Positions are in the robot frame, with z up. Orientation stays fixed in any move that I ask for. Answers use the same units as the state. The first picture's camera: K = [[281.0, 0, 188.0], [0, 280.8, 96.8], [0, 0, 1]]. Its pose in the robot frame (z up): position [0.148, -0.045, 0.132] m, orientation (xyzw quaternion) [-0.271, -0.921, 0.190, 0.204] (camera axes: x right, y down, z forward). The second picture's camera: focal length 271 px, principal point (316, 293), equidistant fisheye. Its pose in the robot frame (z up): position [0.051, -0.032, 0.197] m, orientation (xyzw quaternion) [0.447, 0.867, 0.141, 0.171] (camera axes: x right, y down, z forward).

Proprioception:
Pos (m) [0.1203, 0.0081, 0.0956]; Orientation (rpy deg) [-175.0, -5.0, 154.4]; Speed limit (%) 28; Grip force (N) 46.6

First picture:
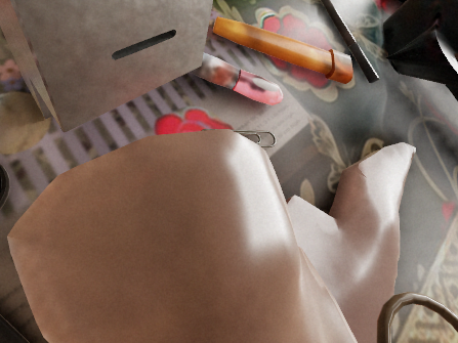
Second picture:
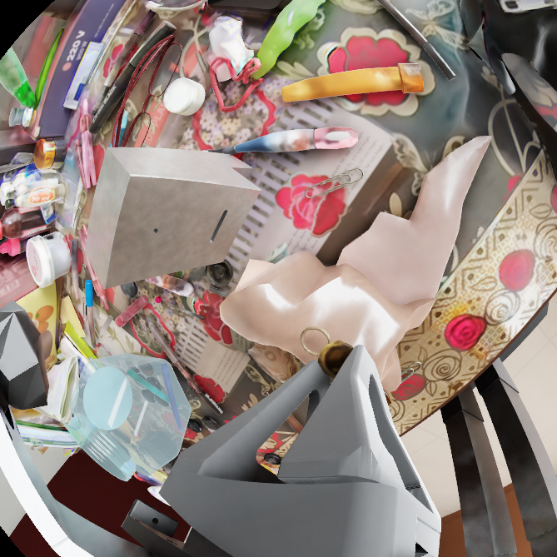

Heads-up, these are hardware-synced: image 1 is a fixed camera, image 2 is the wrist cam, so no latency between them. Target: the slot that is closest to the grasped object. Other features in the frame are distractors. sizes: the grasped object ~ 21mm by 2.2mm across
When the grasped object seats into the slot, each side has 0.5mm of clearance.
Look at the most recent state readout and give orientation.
[-175.0, -5.0, 154.4]
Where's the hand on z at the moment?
0.0956
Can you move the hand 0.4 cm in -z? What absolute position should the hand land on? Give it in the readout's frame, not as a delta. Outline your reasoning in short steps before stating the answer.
Now at [0.1203, 0.0081, 0.0956]
Move by [0.0000, 0.0000, -0.0040]
x: 0.1203 + 0.0000 = 0.1203
y: 0.0081 + 0.0000 = 0.0081
z: 0.0956 - 0.0040 = 0.0916
Answer: [0.1203, 0.0081, 0.0916]
